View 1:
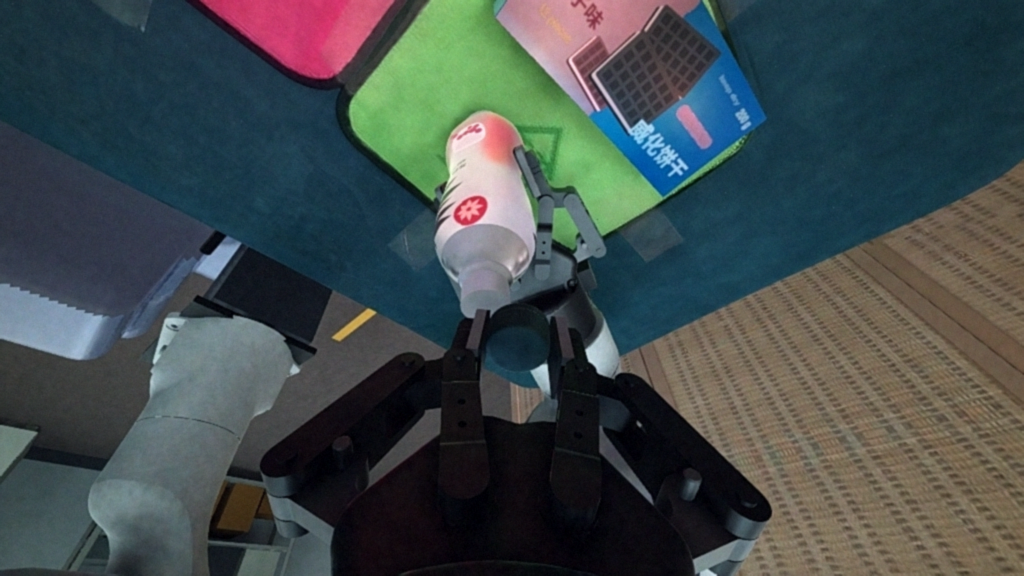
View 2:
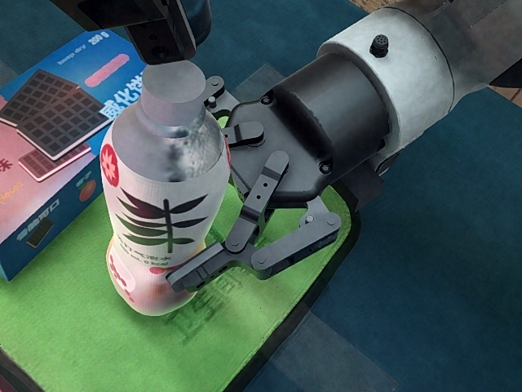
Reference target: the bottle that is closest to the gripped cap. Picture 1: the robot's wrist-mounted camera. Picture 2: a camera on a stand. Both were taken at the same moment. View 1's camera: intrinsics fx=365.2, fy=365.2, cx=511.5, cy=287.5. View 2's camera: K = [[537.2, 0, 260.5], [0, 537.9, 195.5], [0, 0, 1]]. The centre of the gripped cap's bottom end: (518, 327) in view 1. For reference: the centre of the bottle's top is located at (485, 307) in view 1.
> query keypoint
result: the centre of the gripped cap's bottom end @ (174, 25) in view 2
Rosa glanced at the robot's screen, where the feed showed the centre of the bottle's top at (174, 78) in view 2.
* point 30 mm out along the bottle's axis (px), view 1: (485, 354)
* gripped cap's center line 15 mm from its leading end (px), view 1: (517, 347)
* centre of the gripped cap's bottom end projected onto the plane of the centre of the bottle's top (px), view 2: (172, 50)
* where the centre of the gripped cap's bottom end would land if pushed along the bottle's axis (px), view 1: (517, 307)

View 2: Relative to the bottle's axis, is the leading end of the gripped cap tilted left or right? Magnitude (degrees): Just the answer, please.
right, 13°

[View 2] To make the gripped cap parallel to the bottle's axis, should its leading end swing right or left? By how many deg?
left, 13°

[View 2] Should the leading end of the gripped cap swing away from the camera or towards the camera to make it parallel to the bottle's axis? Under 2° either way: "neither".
towards

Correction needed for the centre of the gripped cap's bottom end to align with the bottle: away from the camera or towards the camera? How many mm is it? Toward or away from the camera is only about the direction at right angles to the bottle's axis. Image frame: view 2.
towards, 17.0 mm

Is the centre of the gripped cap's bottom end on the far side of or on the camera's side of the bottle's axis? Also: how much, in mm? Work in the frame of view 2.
far side, 17.0 mm

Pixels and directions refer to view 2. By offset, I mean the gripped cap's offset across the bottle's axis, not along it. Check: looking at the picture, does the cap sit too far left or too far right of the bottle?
Too far left

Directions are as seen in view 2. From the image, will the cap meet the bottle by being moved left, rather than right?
No

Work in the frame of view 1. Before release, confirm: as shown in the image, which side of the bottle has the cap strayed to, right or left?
Right

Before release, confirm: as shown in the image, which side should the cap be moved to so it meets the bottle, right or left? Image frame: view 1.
Left
